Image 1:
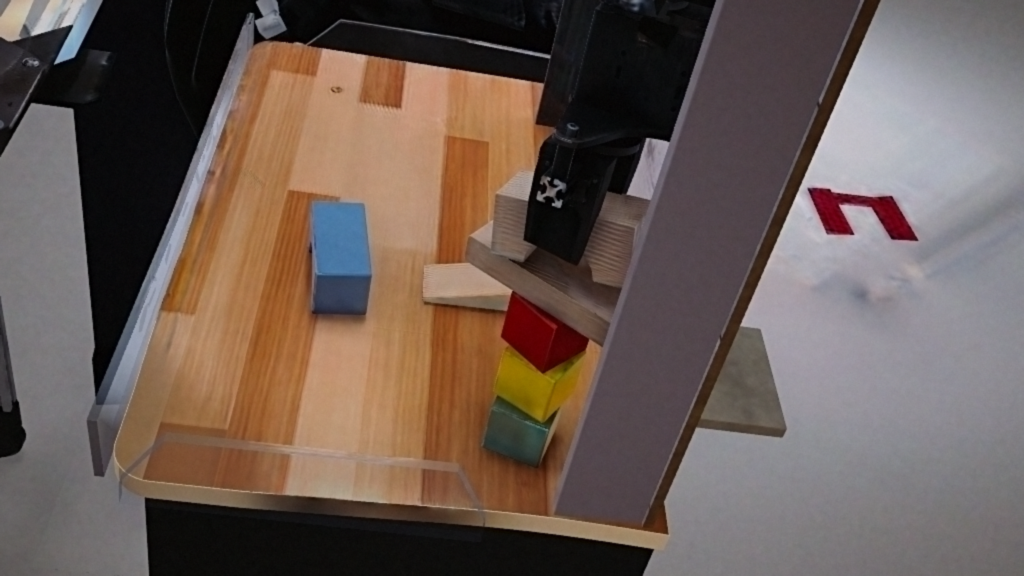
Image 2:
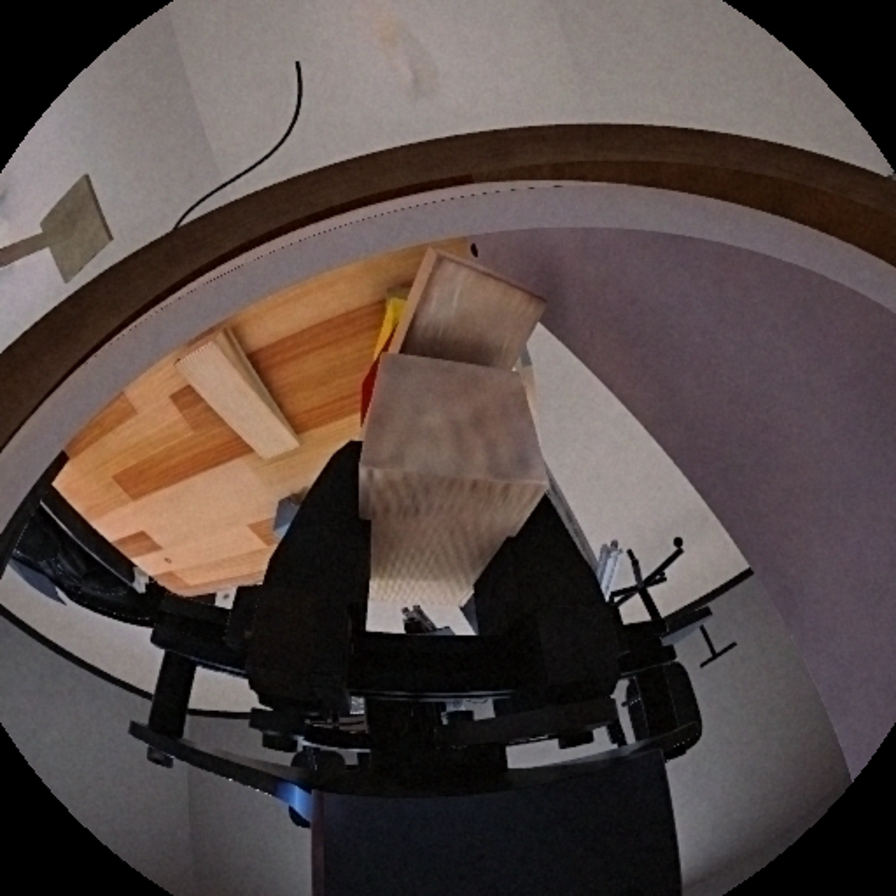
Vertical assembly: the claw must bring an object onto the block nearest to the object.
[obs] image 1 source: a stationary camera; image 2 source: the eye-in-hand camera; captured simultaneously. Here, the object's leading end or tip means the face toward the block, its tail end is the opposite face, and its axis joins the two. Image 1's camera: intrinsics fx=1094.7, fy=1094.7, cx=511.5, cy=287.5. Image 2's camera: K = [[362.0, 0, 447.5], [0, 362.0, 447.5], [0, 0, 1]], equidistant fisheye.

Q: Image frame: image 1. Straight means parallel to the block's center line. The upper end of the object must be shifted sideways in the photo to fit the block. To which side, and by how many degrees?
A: Right, 7.7°
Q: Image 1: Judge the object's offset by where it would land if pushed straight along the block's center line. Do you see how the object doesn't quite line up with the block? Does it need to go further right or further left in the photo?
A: It needs to go further right.
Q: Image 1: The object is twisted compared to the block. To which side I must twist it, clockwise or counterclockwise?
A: Clockwise
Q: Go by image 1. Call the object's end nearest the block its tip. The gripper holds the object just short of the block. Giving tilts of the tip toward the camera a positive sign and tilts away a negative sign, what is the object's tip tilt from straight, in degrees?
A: +9.5°
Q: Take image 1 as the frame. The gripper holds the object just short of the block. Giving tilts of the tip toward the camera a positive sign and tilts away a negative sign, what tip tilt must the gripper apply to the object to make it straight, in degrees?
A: -9.5°
